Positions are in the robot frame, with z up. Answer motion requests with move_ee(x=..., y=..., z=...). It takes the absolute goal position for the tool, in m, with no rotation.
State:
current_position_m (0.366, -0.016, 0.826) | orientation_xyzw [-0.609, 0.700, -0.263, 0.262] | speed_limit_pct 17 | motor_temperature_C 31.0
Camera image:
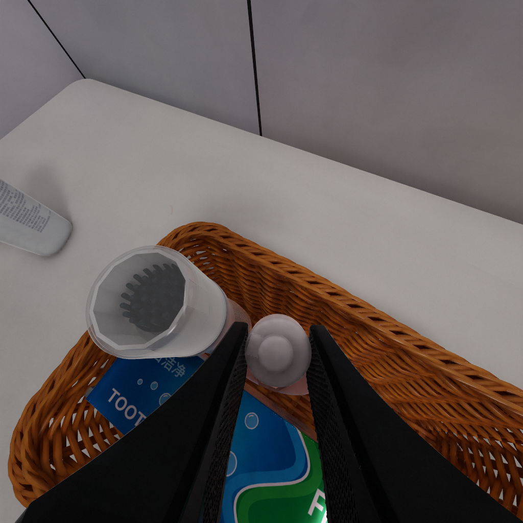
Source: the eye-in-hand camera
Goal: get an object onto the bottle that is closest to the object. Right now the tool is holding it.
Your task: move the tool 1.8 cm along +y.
move_ee(x=0.366, y=0.002, z=0.826)
